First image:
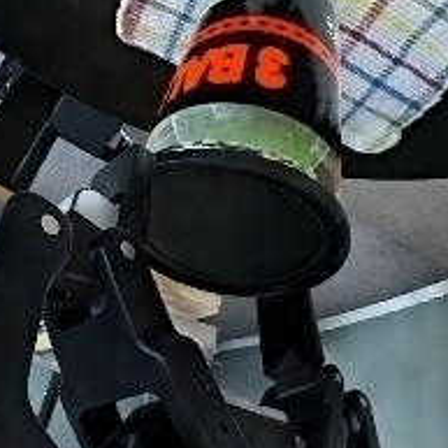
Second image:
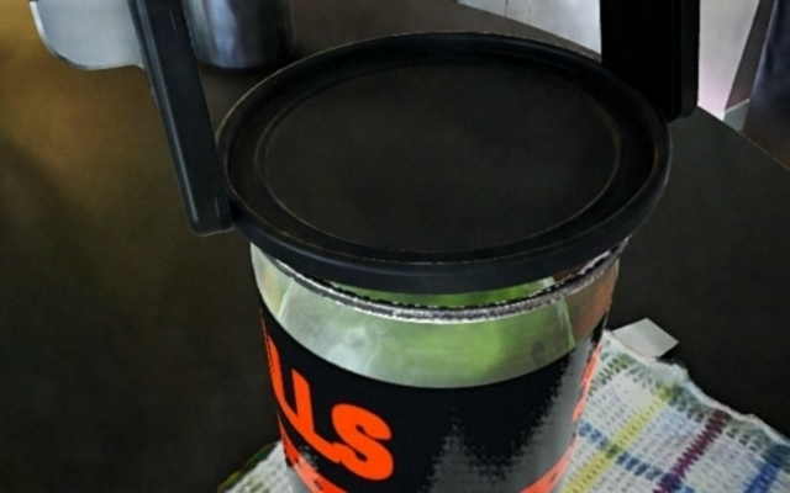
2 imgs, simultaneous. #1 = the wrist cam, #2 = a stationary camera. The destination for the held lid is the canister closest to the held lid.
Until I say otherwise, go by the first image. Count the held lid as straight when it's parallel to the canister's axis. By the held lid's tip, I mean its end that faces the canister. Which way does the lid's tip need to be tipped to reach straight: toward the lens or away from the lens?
Toward the lens, by 4°.
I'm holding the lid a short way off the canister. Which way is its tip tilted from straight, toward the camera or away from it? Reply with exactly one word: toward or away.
away
